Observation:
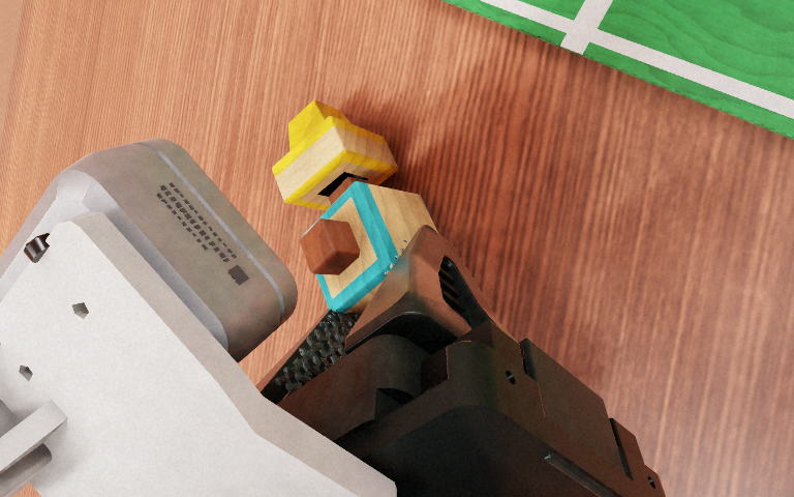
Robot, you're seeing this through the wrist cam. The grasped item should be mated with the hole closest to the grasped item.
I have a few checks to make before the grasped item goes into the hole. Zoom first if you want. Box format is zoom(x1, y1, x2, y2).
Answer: zoom(270, 120, 450, 300)
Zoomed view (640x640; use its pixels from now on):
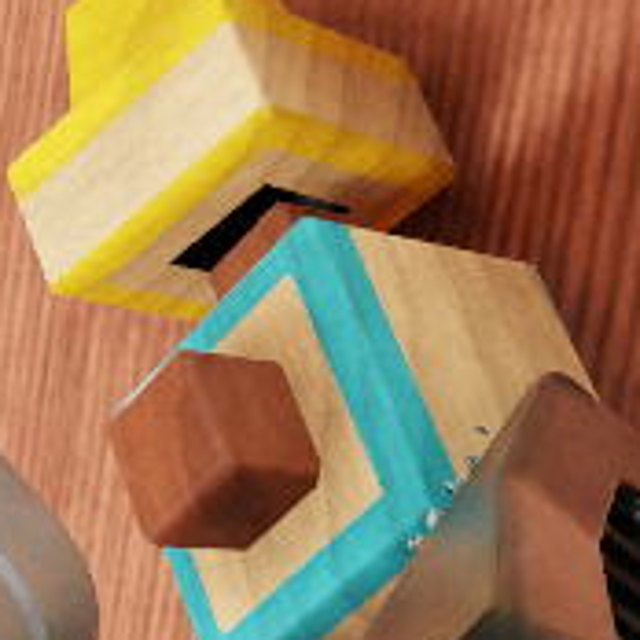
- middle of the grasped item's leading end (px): (285, 242)
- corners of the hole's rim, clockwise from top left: (167, 264), (265, 183), (354, 208), (259, 284)
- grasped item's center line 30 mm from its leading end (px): (392, 493)
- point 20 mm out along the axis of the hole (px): (334, 405)
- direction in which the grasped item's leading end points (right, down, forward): [-0.37, -0.83, 0.42]
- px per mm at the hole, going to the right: 10.0
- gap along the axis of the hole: 1.8 mm
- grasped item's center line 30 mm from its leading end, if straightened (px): (397, 502)
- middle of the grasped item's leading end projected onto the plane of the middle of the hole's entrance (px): (279, 227)
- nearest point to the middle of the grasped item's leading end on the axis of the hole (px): (268, 250)

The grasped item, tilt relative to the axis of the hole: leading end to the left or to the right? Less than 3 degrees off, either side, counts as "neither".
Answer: neither

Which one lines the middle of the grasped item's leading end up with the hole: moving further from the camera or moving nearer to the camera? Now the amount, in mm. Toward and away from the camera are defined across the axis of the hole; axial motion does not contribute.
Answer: further, 0.2 mm

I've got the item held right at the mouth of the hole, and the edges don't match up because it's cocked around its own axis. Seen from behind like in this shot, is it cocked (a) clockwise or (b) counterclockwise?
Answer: b

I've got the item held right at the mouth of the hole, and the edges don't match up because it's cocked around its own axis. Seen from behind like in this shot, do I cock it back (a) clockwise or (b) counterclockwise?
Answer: a

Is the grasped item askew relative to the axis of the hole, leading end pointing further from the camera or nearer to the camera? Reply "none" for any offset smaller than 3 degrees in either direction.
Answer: further

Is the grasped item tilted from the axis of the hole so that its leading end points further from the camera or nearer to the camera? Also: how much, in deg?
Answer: further, 4.8 degrees

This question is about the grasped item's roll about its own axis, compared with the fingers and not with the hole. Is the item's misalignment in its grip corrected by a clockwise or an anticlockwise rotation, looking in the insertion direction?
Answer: Clockwise
